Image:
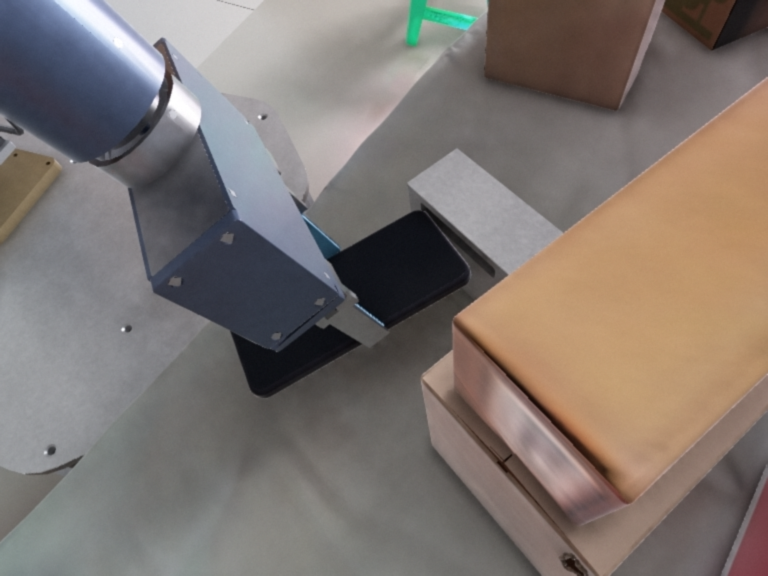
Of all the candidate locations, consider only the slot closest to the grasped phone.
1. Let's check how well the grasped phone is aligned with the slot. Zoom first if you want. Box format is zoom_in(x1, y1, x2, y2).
zoom_in(190, 110, 580, 500)
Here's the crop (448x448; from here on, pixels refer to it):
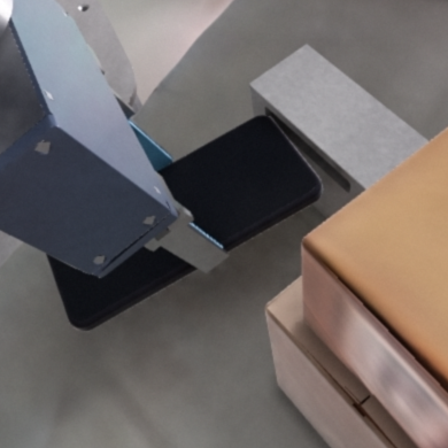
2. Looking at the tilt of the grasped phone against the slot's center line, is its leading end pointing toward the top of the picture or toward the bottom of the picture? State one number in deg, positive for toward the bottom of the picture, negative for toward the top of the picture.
7
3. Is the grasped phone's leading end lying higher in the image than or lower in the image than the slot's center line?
Higher
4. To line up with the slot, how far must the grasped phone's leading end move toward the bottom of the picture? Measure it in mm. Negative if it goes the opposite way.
2.7
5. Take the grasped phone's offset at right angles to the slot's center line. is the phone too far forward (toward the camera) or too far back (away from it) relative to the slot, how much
too far forward, 4.1 mm
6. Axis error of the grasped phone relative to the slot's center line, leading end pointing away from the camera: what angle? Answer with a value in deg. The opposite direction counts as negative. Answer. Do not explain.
-9
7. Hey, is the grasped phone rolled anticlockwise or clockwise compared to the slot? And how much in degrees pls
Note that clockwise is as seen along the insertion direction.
Anticlockwise, 9 degrees
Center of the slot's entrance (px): (305, 148)
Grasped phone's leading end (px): (296, 150)
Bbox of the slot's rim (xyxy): [264, 105, 351, 194]
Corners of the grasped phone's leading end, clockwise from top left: (269, 113), (323, 181), (325, 190), (272, 122)
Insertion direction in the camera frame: [0.78, -0.58, 0.22]
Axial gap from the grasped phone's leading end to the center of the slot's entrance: 7.4 mm
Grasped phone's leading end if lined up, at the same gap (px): (296, 154)
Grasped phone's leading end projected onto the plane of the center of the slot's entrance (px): (305, 143)
